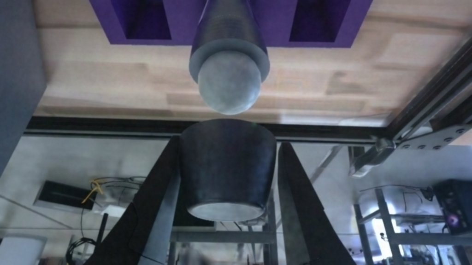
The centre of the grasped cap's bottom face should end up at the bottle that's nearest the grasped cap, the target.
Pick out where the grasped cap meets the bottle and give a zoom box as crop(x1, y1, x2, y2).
crop(170, 70, 330, 230)
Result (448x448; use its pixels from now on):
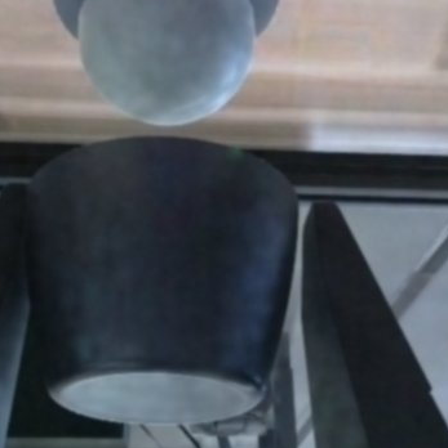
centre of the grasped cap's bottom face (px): [162, 211]
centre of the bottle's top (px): [165, 107]
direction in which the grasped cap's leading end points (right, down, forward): [0.02, -0.85, 0.52]
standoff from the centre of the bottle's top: 20.6 mm
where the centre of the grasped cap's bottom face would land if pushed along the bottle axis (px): [165, 112]
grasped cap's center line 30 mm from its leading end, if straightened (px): [155, 392]
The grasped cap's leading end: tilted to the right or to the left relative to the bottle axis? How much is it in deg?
0°
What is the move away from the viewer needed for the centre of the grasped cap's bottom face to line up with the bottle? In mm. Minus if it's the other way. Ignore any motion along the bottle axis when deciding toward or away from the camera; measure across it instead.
-1.6
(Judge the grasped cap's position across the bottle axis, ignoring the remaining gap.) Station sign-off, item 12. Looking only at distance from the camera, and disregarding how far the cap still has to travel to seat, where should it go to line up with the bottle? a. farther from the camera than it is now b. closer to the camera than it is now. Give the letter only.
b
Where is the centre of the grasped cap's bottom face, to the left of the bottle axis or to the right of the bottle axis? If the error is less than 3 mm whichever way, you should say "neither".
neither
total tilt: 0°
